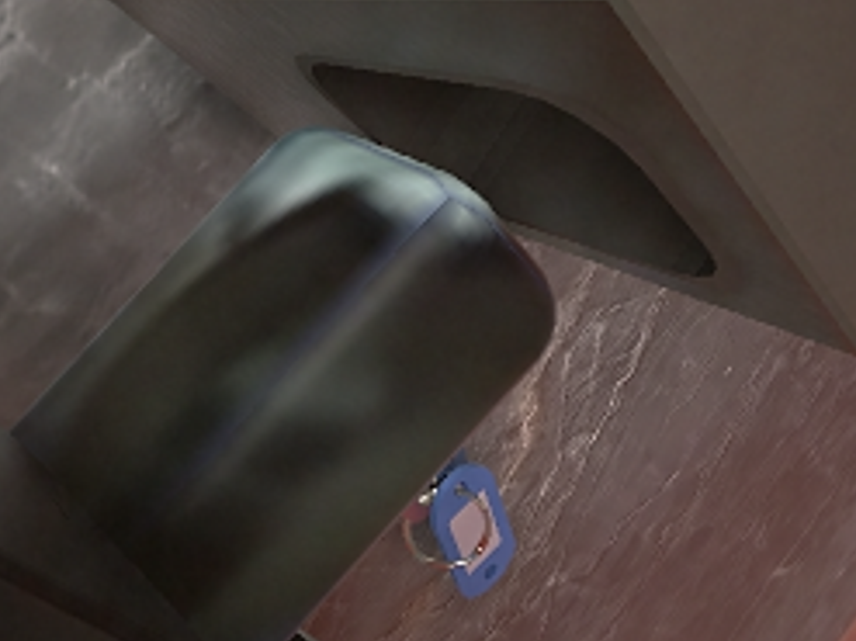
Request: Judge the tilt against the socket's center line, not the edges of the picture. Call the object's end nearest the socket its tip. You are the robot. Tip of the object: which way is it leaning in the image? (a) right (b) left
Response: a

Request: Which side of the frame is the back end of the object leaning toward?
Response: Left

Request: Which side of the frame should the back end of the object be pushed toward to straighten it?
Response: Right

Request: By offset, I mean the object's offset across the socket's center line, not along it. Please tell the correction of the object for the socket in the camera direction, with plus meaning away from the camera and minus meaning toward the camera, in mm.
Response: -8.9 mm

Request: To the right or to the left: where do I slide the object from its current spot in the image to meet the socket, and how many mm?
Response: To the right, 3.1 mm

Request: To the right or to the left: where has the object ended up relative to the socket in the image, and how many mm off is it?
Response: To the left, 3.1 mm

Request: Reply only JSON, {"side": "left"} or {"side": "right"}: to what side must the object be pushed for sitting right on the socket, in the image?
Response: {"side": "right"}
